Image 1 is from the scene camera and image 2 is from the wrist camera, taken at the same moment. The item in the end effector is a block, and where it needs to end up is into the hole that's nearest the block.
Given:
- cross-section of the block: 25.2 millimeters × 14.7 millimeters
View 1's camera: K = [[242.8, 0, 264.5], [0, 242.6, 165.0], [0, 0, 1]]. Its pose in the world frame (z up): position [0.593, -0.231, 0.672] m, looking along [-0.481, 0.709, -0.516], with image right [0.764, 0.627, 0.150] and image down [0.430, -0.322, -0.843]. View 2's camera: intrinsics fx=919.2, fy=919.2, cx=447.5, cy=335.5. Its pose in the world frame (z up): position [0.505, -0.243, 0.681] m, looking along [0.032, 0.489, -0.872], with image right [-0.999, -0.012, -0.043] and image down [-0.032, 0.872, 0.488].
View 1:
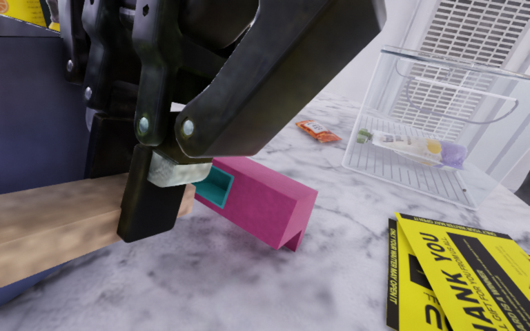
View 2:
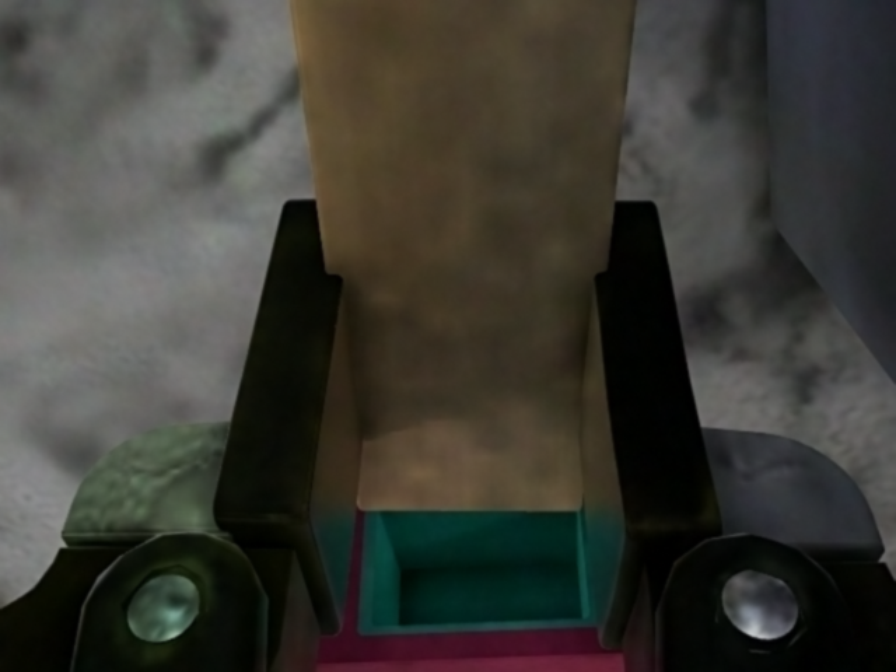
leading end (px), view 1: [177, 187]
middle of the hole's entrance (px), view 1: [207, 181]
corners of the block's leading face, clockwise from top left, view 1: [164, 164], [196, 186], [192, 212], [161, 189]
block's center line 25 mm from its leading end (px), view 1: [126, 202]
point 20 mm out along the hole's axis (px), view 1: [181, 183]
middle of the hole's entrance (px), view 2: [478, 558]
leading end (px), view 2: [469, 464]
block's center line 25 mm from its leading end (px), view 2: [467, 298]
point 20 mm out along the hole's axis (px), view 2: [464, 485]
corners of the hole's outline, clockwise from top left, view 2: [377, 504], [578, 494], [590, 618], [371, 626]
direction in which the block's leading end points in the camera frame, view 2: [0.02, 0.76, 0.65]
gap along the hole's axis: 20.7 mm
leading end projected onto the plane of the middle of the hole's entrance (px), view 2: [482, 540]
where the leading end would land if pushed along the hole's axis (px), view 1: [205, 184]
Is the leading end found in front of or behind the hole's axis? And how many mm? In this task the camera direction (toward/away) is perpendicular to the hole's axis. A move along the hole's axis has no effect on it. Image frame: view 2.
2.4 mm behind
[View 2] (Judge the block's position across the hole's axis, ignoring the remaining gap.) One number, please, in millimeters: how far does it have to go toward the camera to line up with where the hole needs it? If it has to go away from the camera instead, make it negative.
+2.4 mm
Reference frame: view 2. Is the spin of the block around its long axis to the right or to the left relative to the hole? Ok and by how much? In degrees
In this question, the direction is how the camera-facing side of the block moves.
1° left
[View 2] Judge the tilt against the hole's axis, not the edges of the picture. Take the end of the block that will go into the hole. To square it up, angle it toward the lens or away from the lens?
Away from the lens
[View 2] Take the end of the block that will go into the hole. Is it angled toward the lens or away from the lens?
Toward the lens
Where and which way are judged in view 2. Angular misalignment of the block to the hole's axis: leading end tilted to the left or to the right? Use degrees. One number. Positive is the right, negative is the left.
-6
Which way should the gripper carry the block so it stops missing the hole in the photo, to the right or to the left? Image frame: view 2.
It should carry it to the left.
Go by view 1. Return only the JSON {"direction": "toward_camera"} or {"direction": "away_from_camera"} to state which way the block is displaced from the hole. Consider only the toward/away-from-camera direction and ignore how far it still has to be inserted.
{"direction": "away_from_camera"}
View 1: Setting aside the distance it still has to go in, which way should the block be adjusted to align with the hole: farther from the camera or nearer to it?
Nearer
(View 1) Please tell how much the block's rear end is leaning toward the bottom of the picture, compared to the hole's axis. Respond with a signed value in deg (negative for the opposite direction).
8
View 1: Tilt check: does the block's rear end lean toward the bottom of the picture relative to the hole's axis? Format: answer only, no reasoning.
yes
